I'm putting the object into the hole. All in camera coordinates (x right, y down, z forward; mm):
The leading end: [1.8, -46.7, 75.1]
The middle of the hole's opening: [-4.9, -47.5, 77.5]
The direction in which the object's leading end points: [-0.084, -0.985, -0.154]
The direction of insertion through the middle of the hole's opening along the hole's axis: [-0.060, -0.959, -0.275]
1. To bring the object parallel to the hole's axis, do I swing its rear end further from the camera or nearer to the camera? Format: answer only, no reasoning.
Further
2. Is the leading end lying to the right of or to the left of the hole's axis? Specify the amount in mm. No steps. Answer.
7 mm right
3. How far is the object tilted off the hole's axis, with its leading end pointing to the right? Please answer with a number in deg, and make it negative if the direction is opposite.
-1
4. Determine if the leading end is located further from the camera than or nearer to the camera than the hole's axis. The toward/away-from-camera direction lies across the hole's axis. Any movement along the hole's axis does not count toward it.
Nearer
